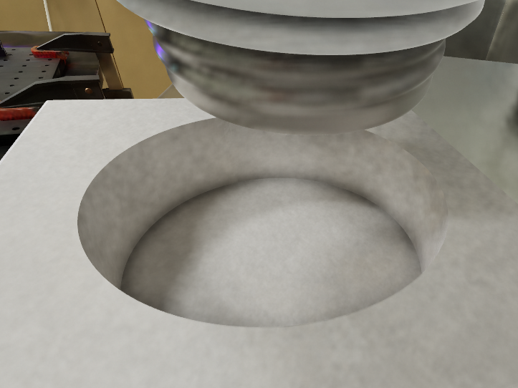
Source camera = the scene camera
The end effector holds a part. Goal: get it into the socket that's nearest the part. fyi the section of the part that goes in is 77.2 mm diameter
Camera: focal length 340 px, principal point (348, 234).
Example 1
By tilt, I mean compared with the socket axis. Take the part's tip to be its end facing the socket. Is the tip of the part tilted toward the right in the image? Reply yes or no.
yes
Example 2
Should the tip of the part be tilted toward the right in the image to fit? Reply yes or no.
no
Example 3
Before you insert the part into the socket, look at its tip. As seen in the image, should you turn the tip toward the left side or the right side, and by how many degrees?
The left side, 2 degrees
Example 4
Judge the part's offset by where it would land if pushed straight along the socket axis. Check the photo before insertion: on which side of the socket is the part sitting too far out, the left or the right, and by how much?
The right, 6 mm
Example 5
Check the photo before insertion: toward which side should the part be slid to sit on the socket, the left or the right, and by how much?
The left, 6 mm
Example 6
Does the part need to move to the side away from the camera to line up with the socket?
No
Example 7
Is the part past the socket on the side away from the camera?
Yes
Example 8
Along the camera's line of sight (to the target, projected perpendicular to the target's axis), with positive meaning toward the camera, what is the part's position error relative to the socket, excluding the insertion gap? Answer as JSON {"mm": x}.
{"mm": -16}
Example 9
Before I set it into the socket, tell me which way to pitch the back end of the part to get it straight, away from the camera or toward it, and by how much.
Away from the camera by 10°
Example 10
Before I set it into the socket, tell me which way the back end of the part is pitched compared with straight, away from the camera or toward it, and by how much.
Toward the camera by 10°
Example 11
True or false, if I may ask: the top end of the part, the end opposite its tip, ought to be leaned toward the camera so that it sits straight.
False
